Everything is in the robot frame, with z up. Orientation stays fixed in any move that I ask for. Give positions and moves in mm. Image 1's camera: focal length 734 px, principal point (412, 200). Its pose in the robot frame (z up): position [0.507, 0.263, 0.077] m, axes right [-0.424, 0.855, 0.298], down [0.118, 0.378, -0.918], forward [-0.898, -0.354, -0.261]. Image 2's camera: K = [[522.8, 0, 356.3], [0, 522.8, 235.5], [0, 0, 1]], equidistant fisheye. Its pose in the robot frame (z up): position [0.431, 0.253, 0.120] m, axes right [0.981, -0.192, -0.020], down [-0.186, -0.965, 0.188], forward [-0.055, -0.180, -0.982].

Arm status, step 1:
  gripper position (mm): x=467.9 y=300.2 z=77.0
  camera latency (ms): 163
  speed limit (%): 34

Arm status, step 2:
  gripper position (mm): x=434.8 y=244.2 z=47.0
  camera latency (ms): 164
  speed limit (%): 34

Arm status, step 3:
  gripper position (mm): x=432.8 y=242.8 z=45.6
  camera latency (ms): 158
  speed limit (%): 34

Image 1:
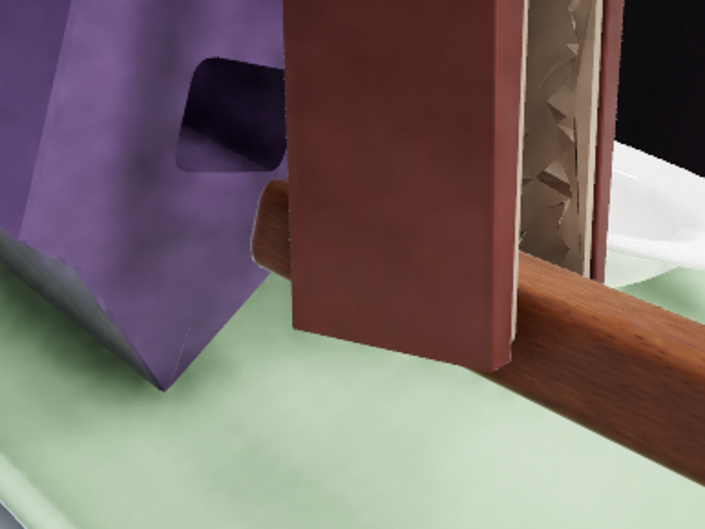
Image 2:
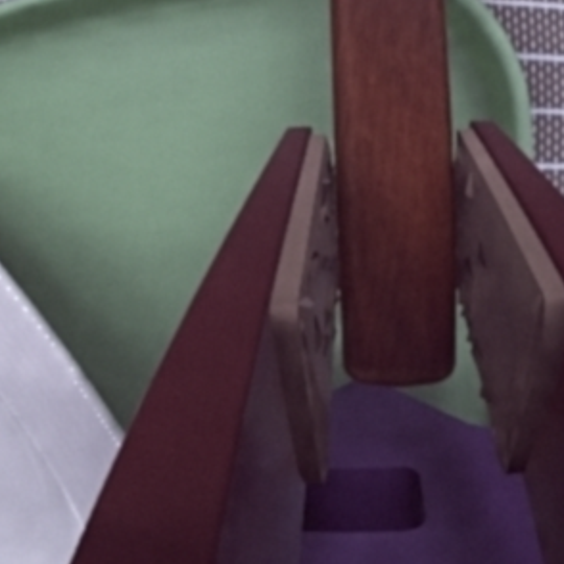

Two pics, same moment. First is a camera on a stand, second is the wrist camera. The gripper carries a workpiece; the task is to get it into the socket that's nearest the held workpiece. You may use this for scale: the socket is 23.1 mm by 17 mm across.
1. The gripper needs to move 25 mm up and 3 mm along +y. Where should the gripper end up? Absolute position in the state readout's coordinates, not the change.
x=432.8 y=245.8 z=70.6
